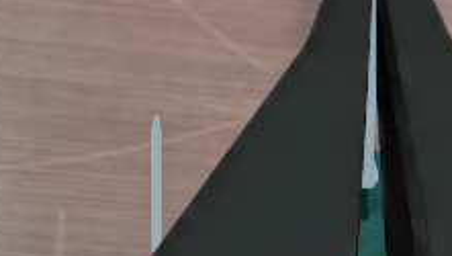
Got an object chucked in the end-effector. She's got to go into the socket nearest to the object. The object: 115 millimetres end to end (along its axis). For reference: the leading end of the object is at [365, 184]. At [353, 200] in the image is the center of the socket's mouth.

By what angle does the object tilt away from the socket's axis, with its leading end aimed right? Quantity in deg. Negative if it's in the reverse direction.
0
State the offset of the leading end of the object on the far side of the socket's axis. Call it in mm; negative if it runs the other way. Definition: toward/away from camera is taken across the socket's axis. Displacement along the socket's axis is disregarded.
2
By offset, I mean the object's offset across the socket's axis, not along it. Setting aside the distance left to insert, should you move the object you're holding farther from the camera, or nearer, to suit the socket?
Nearer
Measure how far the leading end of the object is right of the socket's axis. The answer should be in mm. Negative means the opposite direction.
2
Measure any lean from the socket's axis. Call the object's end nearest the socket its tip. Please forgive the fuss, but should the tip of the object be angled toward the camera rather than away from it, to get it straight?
No
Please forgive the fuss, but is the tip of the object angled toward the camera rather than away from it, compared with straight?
Yes
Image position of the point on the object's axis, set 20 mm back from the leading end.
[368, 108]
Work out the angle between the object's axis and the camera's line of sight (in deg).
41
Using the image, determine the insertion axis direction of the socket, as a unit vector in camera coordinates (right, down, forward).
[-0.04, 0.71, 0.71]
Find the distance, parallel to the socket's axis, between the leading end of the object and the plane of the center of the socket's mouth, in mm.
3 mm
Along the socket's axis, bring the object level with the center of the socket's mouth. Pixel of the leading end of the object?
[365, 193]
